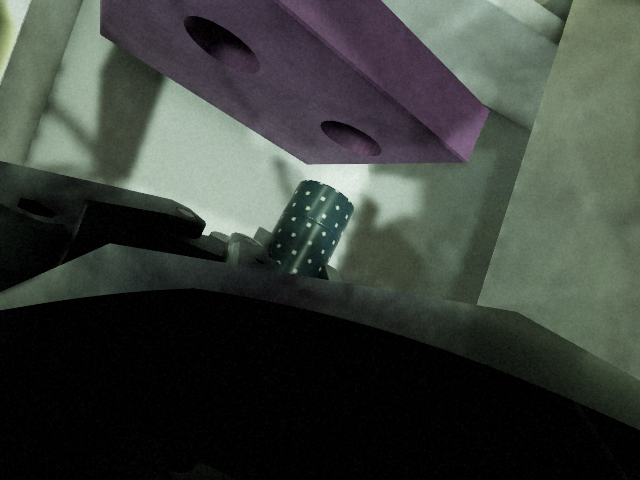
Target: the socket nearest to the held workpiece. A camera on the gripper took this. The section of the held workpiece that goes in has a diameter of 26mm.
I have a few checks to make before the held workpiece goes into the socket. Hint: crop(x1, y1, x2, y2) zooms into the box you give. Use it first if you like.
crop(220, 80, 490, 350)
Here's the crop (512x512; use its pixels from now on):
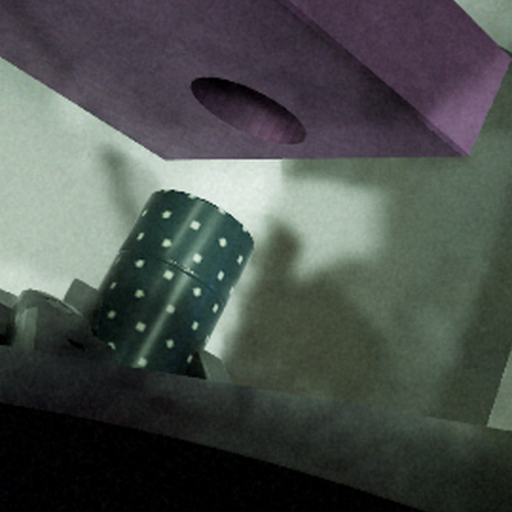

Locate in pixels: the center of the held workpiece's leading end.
(202, 222)

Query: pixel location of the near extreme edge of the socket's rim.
(257, 91)

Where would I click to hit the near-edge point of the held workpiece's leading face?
(212, 201)

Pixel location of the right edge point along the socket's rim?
(305, 140)

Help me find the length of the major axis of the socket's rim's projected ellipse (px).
127 px

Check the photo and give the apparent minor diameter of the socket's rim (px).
42 px

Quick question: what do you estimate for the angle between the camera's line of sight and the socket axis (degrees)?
71°

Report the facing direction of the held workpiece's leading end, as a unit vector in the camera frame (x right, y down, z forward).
[0.43, -0.86, 0.27]

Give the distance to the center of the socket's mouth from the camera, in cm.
16.6 cm

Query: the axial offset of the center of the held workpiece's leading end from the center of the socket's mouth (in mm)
24.9 mm

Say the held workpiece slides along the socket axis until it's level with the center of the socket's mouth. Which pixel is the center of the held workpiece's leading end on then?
(249, 122)

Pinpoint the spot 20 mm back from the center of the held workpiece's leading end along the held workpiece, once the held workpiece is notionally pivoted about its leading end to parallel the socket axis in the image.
(163, 304)

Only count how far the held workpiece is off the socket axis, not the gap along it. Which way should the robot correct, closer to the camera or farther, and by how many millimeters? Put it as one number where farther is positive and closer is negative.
-5.4 mm

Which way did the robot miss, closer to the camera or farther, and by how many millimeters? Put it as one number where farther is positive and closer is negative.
+5.4 mm

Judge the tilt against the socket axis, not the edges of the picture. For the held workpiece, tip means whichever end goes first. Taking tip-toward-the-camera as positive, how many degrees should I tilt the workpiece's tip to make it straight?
11 degrees

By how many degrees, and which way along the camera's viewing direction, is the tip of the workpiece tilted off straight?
11° away from the camera

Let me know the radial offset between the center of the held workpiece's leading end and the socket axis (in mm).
5.6 mm
